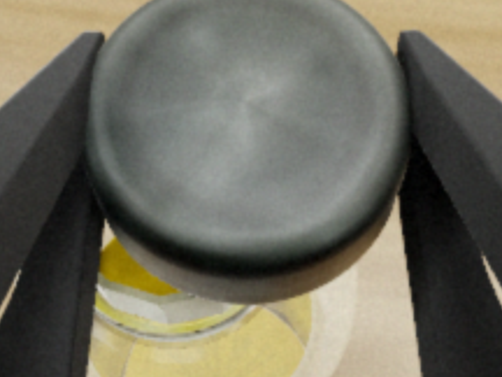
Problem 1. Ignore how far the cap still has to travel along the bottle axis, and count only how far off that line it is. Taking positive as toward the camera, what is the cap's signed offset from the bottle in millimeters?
+3.6 mm
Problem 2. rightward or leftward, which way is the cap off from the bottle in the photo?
rightward
